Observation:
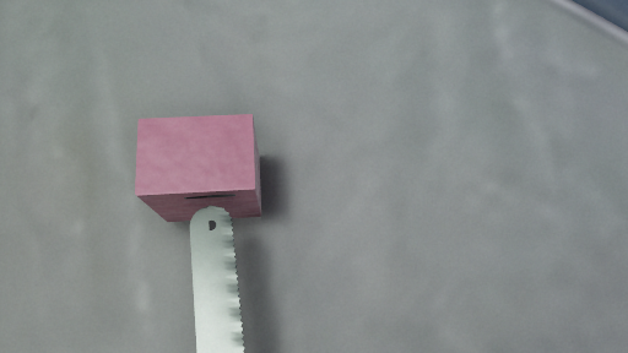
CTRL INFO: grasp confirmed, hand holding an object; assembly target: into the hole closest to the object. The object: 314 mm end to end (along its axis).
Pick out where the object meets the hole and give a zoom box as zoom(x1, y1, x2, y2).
zoom(140, 140, 320, 320)
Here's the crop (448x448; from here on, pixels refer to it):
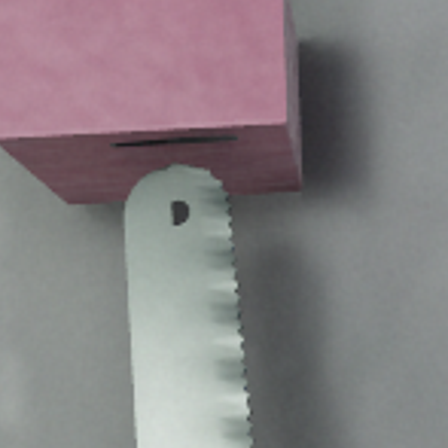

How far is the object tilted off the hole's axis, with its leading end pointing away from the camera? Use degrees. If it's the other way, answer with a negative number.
8

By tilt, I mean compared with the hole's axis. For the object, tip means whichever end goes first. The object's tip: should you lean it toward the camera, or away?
toward

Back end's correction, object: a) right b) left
b

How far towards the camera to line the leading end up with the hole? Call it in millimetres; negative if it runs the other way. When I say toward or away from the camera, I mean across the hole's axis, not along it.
-0.1
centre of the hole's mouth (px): [173, 141]
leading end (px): [174, 164]
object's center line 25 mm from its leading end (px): [191, 386]
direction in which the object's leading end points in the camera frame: [-0.16, -0.90, 0.41]
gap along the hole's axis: 2.7 mm
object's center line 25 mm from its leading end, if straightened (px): [175, 392]
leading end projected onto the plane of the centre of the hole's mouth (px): [174, 140]
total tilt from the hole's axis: 9°
